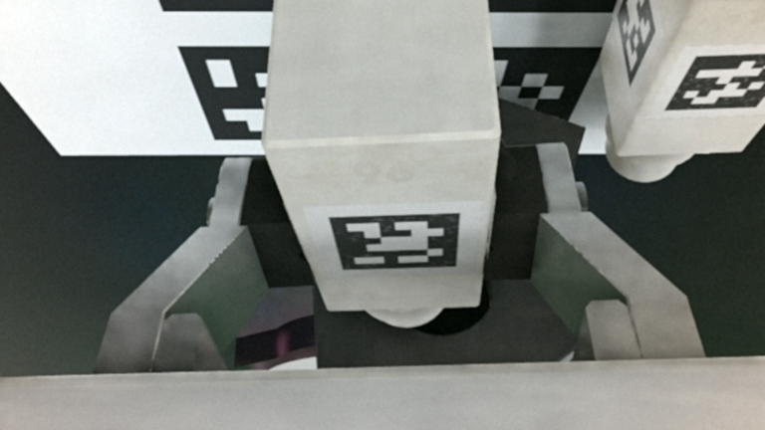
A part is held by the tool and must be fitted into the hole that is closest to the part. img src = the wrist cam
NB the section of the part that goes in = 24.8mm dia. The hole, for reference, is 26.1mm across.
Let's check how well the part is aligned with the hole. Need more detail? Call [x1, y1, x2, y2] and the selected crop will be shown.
[250, 40, 620, 410]
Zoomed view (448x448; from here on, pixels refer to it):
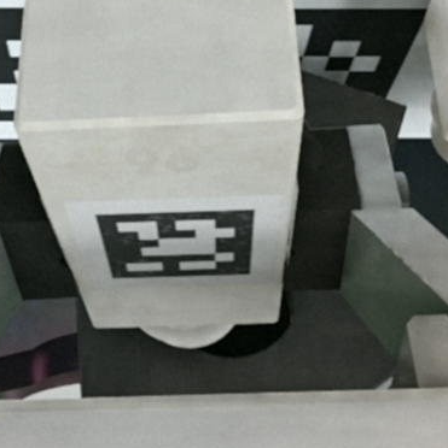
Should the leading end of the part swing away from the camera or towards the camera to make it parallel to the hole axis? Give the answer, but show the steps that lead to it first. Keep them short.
If it were straight, the part would be seen about 18° from end-on
It's seen about 22° from end-on
Its rear end leans 22 - 18 = 4° away from the camera, so its leading end points towards the camera
Final answer: away
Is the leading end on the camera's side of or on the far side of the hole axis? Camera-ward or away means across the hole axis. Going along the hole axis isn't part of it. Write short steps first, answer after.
Leading end at (190, 300), hole at (231, 293)
Gap along the axis ≈ 3.0 mm
Pushed straight in, it lands at (190, 304)
Its miss has a component of 10.1 px towards the camera
Scale that way ≈ 4.79 px/mm
Offset = 10.1 / 4.79 = 2.1 mm
Final answer: camera's side
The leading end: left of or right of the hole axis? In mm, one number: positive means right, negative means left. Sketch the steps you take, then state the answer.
Leading end at (190, 300), hole at (231, 293)
Gap along the axis ≈ 3.0 mm
Pushed straight in, it lands at (190, 304)
Its miss has a component of 40.7 px left
Scale that way ≈ 5.03 px/mm
Offset = 40.7 / 5.03 = 8.1 mm
Final answer: -8.1
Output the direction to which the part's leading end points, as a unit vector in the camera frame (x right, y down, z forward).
[0.07, 0.47, 0.88]
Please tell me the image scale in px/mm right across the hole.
5.0
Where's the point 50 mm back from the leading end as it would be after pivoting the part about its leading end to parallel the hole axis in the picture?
(178, 193)
